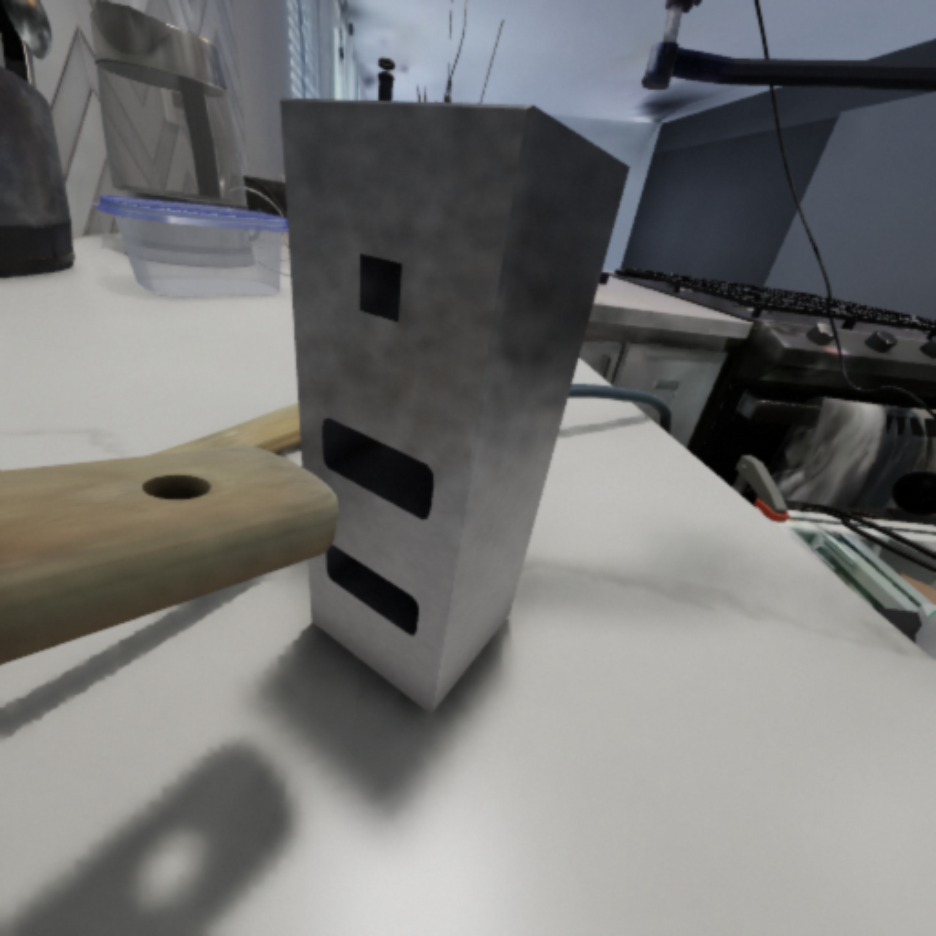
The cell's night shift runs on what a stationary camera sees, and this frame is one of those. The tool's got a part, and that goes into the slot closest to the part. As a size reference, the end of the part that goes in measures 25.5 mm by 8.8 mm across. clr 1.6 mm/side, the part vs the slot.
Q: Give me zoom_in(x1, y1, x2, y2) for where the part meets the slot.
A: zoom_in(100, 170, 640, 710)
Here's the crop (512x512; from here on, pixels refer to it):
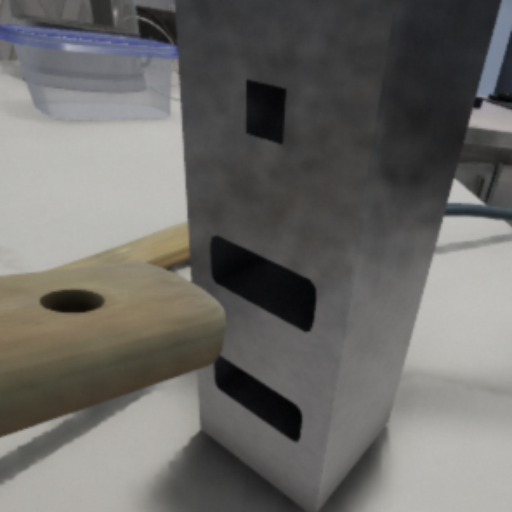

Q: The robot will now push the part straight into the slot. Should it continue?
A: No. Tilt the part's tail end 12° toward the bottom of the picture and 5° to the far side, pivoting on its leading end. Move the part 1.6 mm toward the bottom of the picture. Then push it straight in.

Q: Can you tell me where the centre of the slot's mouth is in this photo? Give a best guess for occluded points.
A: [259, 281]

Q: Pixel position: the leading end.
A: [194, 303]

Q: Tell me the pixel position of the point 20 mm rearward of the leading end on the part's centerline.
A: [66, 330]

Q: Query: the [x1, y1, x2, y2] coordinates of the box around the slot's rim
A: [209, 231, 318, 335]

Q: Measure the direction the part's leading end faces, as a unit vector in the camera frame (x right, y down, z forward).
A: [0.56, -0.14, 0.82]

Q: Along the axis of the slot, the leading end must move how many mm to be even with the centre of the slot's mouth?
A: 14.8 mm

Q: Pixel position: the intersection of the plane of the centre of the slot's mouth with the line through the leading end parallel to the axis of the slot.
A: [255, 274]
